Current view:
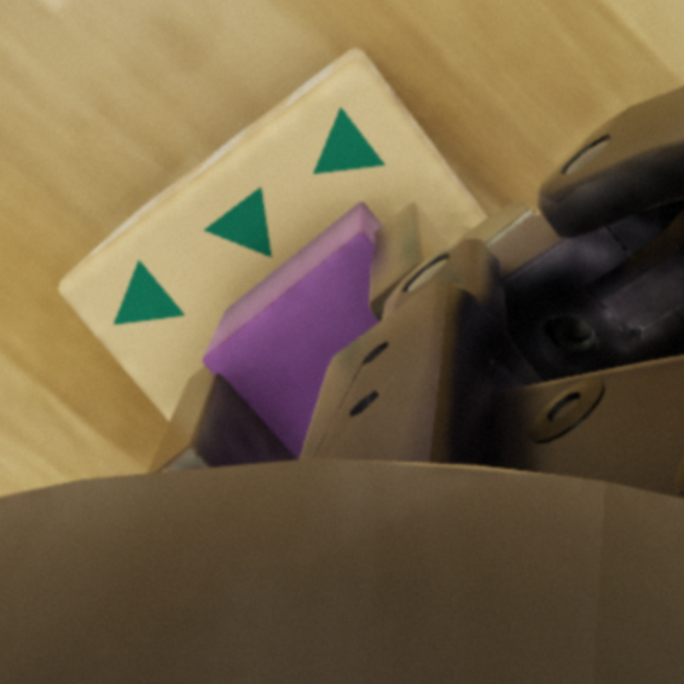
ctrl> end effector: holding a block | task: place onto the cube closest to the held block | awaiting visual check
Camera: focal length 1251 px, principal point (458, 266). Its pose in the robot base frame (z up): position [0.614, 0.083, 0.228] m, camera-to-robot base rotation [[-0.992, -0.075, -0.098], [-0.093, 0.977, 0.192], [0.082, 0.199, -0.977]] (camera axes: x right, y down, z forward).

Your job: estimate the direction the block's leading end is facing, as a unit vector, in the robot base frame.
[-0.01, 0.00, -1.00]
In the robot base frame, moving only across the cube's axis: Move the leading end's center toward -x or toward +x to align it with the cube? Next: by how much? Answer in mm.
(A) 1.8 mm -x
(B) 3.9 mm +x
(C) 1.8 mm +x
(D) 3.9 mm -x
B
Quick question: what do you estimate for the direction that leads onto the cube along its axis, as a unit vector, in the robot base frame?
[0.00, 0.00, -1.00]
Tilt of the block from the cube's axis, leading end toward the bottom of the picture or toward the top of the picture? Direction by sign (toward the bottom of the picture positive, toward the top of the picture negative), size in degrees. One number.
0
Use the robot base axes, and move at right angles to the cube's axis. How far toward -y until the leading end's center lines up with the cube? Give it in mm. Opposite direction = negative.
-0.2
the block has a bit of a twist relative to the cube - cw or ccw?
ccw
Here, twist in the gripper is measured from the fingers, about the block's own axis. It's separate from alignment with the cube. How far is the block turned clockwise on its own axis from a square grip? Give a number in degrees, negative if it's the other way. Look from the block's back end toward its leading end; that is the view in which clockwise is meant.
0
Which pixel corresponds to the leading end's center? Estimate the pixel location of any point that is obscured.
(350, 324)
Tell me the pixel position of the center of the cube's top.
(323, 322)
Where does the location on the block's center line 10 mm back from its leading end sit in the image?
(349, 343)
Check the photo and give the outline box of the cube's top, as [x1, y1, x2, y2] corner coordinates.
[51, 55, 582, 568]
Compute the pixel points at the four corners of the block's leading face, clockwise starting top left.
(222, 311), (362, 199), (476, 337), (339, 444)
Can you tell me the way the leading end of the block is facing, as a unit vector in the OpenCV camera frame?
[-0.07, -0.20, 0.98]
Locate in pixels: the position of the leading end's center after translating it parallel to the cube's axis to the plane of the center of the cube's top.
(350, 322)
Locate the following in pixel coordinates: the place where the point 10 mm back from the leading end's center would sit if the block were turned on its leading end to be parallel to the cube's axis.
(350, 342)
